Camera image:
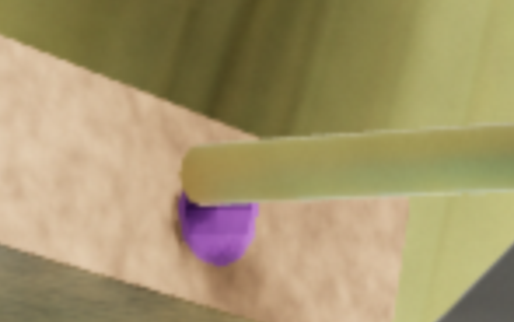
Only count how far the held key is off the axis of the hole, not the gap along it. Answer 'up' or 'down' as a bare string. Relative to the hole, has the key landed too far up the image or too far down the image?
up
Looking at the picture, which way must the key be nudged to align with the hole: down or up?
Down
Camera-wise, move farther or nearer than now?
Farther
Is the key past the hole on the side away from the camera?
No
